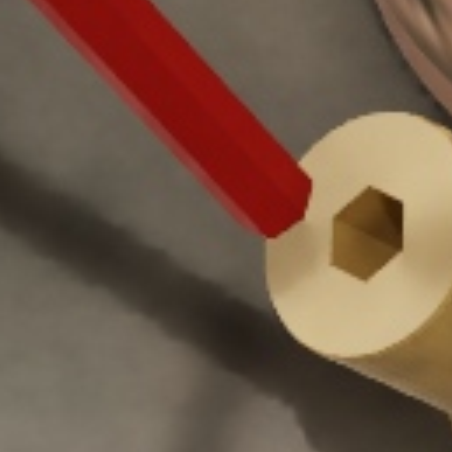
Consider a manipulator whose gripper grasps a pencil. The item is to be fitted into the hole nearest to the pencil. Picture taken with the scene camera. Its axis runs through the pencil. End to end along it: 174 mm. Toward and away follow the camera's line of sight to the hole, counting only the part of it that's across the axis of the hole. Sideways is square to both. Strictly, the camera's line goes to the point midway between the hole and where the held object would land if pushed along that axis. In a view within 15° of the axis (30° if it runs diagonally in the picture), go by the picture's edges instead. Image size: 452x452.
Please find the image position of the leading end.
(282, 209)
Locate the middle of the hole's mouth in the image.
(367, 233)
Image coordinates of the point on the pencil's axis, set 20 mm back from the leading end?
(146, 62)
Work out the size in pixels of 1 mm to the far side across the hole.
8.9
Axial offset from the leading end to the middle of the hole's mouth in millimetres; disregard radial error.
10 mm
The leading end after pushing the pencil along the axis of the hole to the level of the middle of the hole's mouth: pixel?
(350, 243)
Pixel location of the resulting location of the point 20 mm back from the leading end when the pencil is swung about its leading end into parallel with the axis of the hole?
(136, 137)
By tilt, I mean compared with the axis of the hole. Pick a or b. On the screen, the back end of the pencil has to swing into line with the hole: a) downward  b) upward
a
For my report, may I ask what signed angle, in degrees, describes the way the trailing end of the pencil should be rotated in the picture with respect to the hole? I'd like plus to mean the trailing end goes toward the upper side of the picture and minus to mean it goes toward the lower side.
-17°
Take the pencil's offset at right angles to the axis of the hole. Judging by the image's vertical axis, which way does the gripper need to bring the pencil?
Up
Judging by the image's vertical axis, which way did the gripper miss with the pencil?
Down
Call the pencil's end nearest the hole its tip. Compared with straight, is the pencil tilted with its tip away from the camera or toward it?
It's tilted with its tip toward the camera.
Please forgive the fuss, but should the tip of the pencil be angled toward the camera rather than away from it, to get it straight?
No
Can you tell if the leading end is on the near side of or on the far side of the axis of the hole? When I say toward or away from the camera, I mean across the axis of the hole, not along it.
Far side
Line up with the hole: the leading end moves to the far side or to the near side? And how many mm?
Near side, 1 mm
